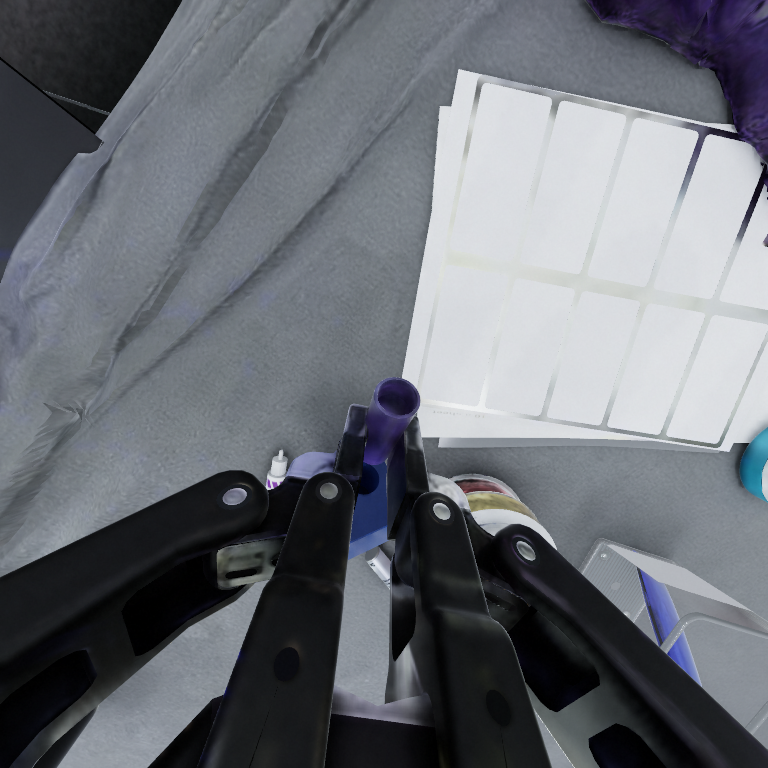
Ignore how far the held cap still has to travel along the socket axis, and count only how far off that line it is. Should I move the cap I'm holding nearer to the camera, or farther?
I should move it farther.

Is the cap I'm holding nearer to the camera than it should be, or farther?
It's nearer than it should be.

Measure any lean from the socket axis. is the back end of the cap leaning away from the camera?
no
